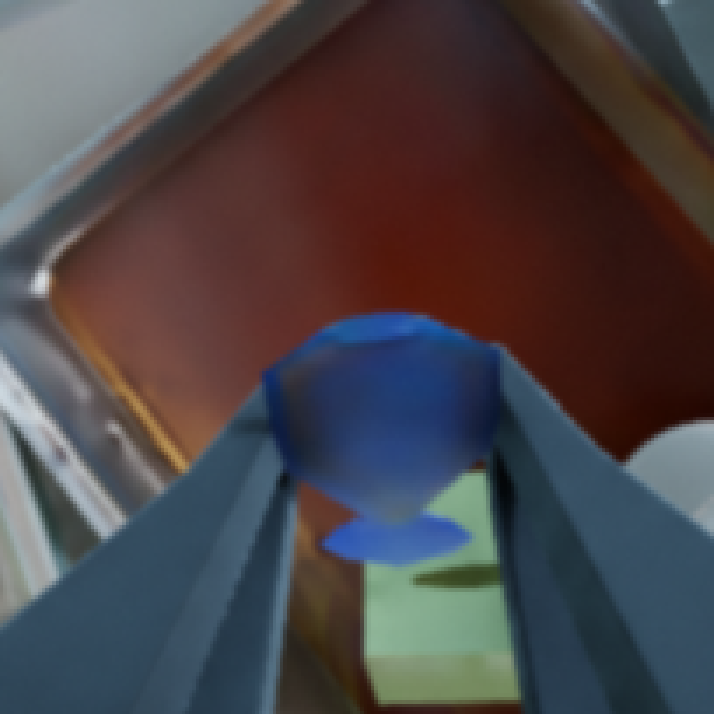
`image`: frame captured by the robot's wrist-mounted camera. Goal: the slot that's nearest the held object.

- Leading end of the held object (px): [400, 558]
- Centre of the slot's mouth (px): [474, 576]
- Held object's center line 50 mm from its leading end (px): [395, 509]
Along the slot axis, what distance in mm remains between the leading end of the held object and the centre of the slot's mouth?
Can't tell exactly from this far: about 10 to 33 mm. A closer look would help.
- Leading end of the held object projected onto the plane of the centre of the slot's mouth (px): [406, 597]
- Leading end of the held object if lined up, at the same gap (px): [475, 535]
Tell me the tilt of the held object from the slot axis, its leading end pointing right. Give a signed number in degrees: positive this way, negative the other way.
-2.1
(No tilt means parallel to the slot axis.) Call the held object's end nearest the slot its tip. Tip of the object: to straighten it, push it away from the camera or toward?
Toward
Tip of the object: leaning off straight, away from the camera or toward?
Away
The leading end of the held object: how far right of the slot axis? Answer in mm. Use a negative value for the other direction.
-19
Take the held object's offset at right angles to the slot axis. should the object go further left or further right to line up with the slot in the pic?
further right
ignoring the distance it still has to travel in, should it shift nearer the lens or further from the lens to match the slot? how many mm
further from the lens, 5 mm
